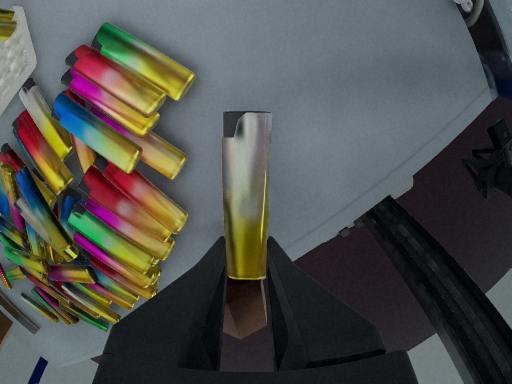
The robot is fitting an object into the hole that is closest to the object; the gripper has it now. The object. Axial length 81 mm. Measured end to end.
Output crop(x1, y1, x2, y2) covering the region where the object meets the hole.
crop(140, 164, 360, 384)
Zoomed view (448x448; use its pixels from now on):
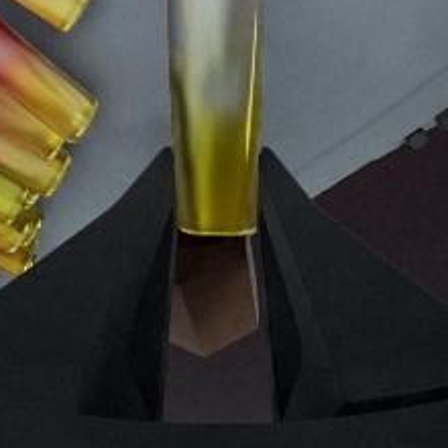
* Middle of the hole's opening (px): [184, 231]
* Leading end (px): [217, 226]
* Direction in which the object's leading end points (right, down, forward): [-0.01, 0.95, 0.31]
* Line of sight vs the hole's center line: 46°
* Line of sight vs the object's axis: 52°
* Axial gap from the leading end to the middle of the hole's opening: 3.9 mm
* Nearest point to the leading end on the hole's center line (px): [181, 221]
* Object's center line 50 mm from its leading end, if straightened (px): [183, 49]
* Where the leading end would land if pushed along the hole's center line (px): [219, 236]

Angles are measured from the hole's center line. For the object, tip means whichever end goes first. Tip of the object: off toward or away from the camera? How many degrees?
Toward, 6°

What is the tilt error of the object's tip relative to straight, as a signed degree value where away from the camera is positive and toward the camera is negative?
-6°

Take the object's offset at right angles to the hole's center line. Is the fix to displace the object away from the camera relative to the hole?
Yes

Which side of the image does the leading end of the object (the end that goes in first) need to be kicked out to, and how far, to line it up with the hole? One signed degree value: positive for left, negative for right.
-9°

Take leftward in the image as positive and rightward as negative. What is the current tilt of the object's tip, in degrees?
9°
